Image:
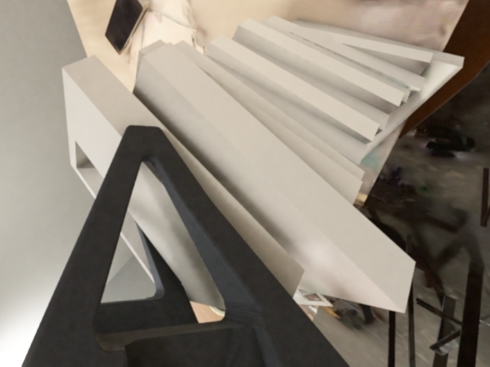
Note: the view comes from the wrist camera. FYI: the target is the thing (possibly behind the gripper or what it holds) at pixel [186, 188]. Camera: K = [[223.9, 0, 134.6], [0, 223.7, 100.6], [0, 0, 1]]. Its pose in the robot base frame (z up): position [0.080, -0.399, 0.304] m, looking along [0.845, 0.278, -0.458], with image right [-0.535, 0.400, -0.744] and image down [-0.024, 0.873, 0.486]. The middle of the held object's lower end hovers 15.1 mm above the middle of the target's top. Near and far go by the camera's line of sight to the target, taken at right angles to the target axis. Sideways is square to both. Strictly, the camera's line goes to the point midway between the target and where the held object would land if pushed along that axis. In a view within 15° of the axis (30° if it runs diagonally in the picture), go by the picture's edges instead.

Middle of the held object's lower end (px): (144, 183)
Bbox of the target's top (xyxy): [115, 55, 407, 315]
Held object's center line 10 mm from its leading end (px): (132, 193)
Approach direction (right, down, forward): [0.74, -0.49, 0.46]
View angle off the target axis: 66°
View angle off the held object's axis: 69°
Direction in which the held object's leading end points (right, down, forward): [0.74, -0.43, 0.52]
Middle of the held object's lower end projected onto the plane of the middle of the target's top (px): (160, 168)
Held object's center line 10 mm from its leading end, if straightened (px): (132, 193)
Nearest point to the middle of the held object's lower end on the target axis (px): (169, 206)
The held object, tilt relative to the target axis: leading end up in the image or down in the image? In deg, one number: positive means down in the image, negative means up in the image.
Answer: 1
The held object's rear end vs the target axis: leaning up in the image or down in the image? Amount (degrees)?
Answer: Up, 1°
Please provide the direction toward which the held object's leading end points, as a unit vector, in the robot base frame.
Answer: [0.05, 0.06, -1.00]
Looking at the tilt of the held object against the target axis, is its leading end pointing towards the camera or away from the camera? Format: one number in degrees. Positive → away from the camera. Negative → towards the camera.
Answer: 4
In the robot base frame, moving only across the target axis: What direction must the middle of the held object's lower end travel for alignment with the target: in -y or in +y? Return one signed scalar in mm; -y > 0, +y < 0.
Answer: -8.9
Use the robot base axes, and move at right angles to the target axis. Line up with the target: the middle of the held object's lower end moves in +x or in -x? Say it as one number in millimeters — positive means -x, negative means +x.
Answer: 19.4
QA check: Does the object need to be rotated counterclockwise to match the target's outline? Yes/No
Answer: No
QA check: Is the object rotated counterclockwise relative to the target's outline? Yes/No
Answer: Yes
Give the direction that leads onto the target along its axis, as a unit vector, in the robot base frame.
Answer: [0.00, 0.00, -1.00]
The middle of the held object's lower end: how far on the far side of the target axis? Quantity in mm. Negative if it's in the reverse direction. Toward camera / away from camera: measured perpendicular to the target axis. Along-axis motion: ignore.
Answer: 8.9
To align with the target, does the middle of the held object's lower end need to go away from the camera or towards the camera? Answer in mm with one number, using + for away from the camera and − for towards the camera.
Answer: -8.9
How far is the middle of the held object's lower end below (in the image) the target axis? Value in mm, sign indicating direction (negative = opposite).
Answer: -19.4
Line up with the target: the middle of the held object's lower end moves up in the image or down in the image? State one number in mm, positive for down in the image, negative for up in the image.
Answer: 19.4
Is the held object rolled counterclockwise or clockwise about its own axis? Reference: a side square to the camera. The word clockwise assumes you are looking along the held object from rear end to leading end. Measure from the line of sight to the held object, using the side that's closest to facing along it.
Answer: Counterclockwise
